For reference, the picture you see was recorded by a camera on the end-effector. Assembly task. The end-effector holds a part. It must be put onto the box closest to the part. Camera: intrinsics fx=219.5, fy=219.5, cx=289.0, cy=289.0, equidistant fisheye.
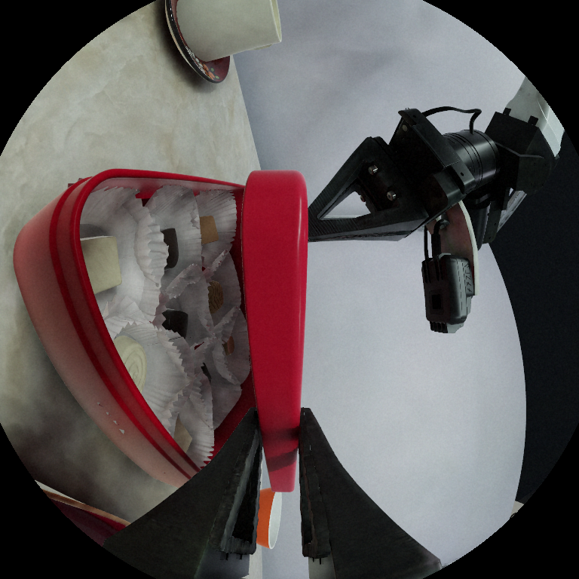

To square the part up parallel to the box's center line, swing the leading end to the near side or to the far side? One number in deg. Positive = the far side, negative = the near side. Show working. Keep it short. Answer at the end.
If it were straight, the part would be seen about 80° from end-on
It's seen about 86° from end-on
Its rear end leans 86 - 80 = 6° to the far side, so its leading end points to the near side
=> 6
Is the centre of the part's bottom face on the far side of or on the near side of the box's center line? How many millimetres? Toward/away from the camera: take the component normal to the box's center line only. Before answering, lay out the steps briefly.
Leading end at (274, 325), box at (242, 326)
Gap along the axis ≈ 17.3 mm
Pushed straight on, it lands at (251, 325)
Its miss has a component of 9.3 px to the far side
Scale that way ≈ 0.43 px/mm
Offset = 9.3 / 0.43 = 21.6 mm
=> far side, 21.6 mm
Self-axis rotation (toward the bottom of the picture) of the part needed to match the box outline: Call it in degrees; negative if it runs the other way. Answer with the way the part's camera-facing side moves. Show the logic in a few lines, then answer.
Across its leading end, its midline runs from (272, 192) to (277, 407)
Matched to the box, that would run from (271, 191) to (277, 404)
So it's rolled about 2° toward the top of the picture
=> 2
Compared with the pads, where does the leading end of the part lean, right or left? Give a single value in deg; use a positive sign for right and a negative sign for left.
-90
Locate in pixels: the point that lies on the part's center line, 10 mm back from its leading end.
(287, 326)
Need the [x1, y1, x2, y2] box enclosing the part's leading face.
[239, 156, 280, 497]
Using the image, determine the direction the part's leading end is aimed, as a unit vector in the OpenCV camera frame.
[-1.00, -0.01, 0.00]
